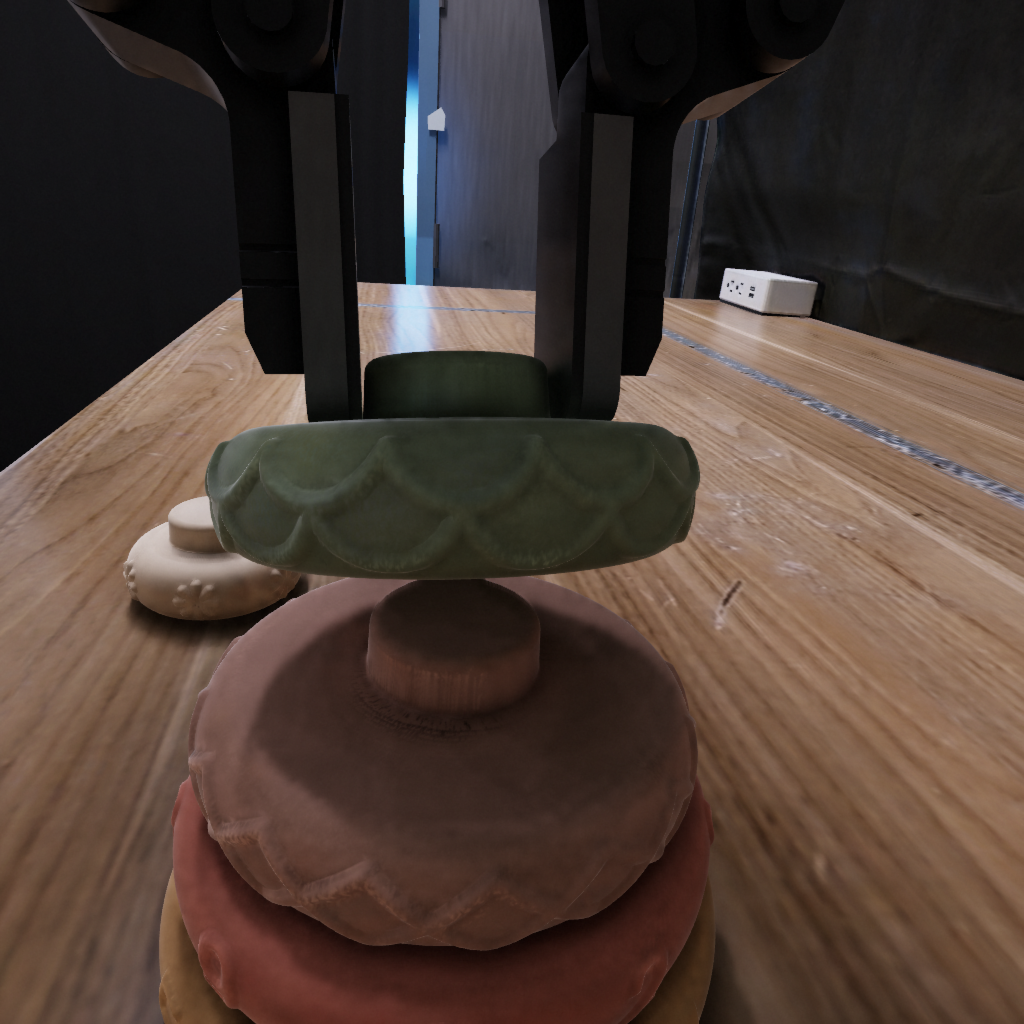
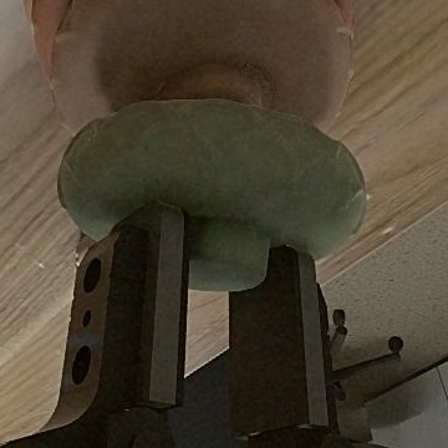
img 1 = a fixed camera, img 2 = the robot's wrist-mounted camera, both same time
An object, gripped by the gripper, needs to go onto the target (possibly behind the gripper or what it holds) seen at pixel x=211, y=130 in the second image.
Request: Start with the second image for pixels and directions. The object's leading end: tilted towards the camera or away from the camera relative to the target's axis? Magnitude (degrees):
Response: 14.6° towards
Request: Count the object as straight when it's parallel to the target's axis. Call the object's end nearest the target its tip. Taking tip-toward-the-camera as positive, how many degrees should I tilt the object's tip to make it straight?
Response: -14.6 degrees
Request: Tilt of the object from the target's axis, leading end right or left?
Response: right
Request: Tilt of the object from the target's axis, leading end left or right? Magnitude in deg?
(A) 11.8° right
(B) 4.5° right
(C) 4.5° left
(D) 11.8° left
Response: A
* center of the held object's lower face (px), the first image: [459, 546]
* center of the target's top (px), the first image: [456, 611]
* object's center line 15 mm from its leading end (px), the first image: [457, 442]
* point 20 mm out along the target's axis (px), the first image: [461, 488]
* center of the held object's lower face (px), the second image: [215, 164]
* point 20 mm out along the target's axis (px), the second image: [220, 195]
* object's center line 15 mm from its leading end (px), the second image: [209, 226]
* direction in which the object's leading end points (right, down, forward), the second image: [0.07, -0.90, 0.44]
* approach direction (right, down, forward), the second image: [-0.12, -0.75, 0.65]
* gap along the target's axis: 11.0 mm
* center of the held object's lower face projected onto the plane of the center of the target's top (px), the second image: [211, 130]
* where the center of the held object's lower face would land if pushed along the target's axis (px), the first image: [456, 612]
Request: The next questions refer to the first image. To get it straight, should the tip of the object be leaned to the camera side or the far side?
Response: Lean it 18.4° to the far side.
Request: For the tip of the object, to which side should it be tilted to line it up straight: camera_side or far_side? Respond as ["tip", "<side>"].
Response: ["tip", "far_side"]
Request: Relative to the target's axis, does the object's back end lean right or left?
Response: left
